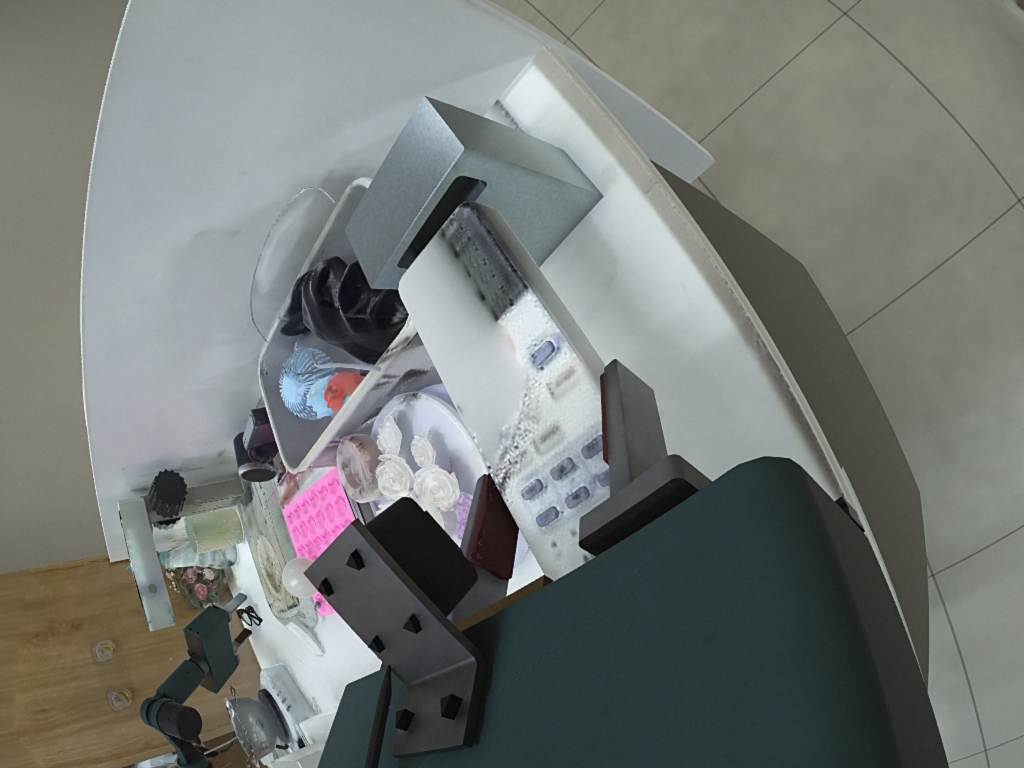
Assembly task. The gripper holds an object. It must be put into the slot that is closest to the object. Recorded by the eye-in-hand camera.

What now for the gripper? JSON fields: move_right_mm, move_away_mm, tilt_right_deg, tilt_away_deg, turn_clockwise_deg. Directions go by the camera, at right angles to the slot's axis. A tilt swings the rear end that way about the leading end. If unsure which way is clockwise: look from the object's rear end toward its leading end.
{"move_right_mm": 3.8, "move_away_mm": 8.9, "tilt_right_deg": 0, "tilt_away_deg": 0, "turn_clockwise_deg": -5}
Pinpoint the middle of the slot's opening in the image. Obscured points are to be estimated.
(440, 225)
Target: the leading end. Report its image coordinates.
(440, 244)
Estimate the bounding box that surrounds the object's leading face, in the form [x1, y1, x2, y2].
[395, 197, 488, 284]
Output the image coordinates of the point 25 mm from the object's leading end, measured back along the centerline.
(466, 287)
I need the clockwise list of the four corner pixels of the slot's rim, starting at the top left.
(458, 173), (489, 182), (425, 270), (394, 267)
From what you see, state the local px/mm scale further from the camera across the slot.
1.4
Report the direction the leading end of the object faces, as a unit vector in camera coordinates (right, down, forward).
[-0.47, -0.81, 0.33]
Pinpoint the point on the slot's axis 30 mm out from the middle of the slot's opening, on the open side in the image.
(469, 273)
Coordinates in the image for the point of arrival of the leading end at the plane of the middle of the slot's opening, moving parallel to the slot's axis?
(426, 219)
